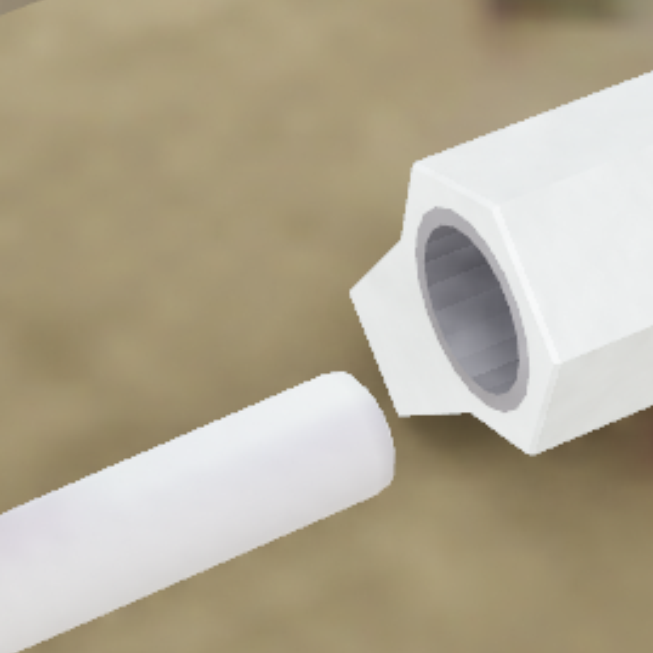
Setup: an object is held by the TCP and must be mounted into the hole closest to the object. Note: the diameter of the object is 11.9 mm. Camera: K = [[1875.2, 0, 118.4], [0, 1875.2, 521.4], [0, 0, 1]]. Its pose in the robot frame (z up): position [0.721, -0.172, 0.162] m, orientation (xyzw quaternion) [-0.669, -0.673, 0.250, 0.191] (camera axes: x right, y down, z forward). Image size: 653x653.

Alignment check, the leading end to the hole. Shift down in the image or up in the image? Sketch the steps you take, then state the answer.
Leading end at (371, 425), hole at (470, 310)
Gap along the axis ≈ 14.7 mm
Pushed straight in, it lands at (513, 366)
Its miss has a component of 68.3 px down in the image
Scale that way ≈ 10.78 px/mm
Offset = 68.3 / 10.78 = 6.3 mm
Final answer: Up
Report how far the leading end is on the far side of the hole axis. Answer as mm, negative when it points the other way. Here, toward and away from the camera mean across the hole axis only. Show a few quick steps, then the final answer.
Leading end at (371, 425), hole at (470, 310)
Gap along the axis ≈ 14.7 mm
Pushed straight in, it lands at (513, 366)
Its miss has a component of 19.0 px towards the camera
Scale that way ≈ 4.36 px/mm
Offset = 19.0 / 4.36 = 4.4 mm
Final answer: -4.4
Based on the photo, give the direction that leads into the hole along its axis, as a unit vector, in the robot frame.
[-0.44, 0.90, 0.00]
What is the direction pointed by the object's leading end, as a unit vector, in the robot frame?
[-0.45, 0.89, 0.01]
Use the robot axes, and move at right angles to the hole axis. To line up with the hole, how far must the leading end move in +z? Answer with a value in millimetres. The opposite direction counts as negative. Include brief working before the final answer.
Move down in the image ≈ -6.3 mm, along [0.73, 0.35, -0.59]
Move away from the camera ≈ 4.4 mm, along [-0.53, -0.26, -0.81]
z: -6.3 × -0.59 + 4.4 × -0.81 = 0.2 mm
Final answer: +0.2
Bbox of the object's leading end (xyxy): [340, 367, 403, 482]
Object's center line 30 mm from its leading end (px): (69, 556)
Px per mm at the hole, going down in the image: 10.7
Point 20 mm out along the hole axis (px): (280, 387)
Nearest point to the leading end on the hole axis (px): (330, 366)
